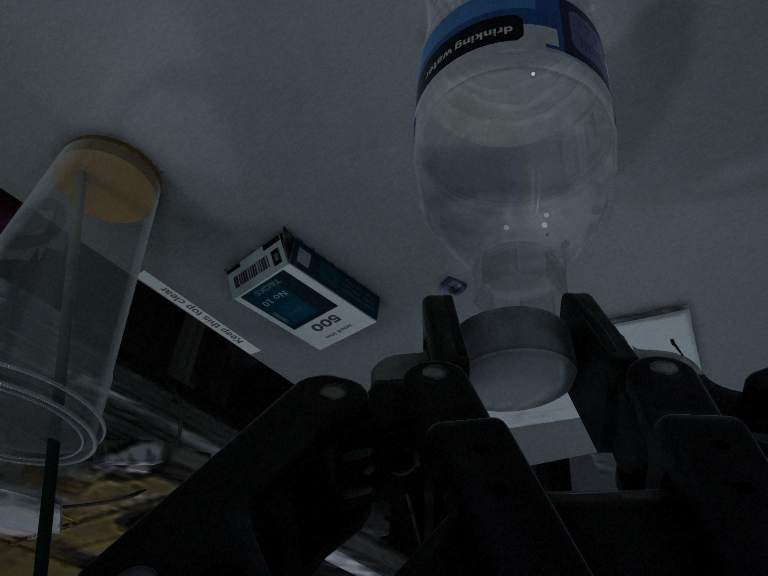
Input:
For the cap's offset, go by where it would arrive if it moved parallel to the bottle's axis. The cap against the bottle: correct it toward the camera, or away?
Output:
away

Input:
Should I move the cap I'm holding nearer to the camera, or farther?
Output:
I should move it farther.

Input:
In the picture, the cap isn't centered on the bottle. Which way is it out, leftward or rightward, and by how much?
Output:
Leftward, 3.4 mm

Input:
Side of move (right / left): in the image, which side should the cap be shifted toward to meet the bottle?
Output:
Right

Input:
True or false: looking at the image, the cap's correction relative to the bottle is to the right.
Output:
True

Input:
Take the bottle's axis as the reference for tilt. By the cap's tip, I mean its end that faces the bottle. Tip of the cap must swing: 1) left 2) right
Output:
2
